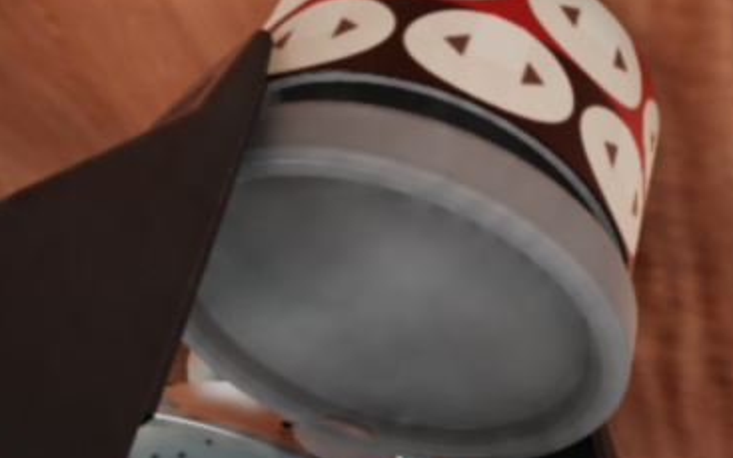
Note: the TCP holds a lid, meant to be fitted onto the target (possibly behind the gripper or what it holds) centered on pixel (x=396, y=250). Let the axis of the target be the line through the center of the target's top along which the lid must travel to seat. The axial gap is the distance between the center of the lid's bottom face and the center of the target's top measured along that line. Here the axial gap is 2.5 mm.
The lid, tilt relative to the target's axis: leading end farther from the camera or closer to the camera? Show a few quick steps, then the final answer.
Leading end at (390, 277)
10 mm back along its center line: (369, 337)
If it were straight, that would be at (367, 335)
The difference has a component of 1.2 px farther from the camera
At about 4.19 px/mm, that's 1.2 / 4.19 = 0.3 mm
Its rear end leans asin(0.3 / 10) = 2° that way, so its leading end points closer to the camera
So: Closer
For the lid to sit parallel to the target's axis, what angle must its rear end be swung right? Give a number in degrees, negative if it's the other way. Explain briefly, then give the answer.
Leading end at (390, 277)
10 mm back along its center line: (369, 337)
If it were straight, that would be at (367, 335)
The difference has a component of 2.5 px right
At about 7.61 px/mm, that's 2.5 / 7.61 = 0.3 mm
Its rear end leans asin(0.3 / 10) = 2° that way, so its leading end points left
So: -2
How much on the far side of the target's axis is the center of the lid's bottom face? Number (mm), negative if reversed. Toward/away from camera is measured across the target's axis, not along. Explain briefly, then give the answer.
Leading end at (390, 277), target at (396, 250)
Gap along the axis ≈ 2.5 mm
Pushed straight on, it lands at (395, 264)
Its miss has a component of 13.7 px farther from the camera
Scale that way ≈ 4.41 px/mm
Offset = 13.7 / 4.41 = 3.1 mm
So: 3.1
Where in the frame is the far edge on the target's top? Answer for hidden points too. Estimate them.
(351, 363)
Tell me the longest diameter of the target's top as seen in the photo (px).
465 px
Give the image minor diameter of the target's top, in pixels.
290 px
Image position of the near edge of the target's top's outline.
(457, 92)
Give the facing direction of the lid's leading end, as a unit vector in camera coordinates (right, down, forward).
[0.28, -0.70, 0.65]
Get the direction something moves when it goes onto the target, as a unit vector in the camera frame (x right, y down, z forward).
[0.30, -0.67, 0.67]
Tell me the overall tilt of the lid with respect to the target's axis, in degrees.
3°
